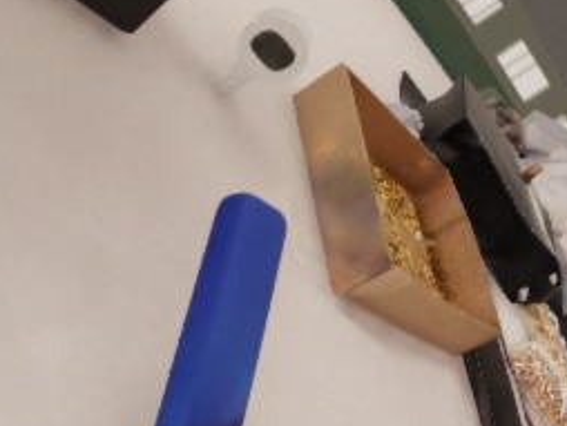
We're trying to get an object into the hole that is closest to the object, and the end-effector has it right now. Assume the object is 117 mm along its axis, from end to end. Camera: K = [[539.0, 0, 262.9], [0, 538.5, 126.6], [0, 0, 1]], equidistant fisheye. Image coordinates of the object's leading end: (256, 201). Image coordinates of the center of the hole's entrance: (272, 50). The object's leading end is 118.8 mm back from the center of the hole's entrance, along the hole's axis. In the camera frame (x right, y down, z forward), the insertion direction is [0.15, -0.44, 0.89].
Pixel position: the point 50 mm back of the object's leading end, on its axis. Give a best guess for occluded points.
(209, 383)
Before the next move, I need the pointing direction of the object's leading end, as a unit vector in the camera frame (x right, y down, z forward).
[0.21, -0.79, 0.58]
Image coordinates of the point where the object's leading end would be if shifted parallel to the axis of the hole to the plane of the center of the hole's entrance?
(297, 58)
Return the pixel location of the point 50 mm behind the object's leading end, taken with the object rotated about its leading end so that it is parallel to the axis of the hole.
(215, 341)
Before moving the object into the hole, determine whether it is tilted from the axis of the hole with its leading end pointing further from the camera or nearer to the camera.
nearer
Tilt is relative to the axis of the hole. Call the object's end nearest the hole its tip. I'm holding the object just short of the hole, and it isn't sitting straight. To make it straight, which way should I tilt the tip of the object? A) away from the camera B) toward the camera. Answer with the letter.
A
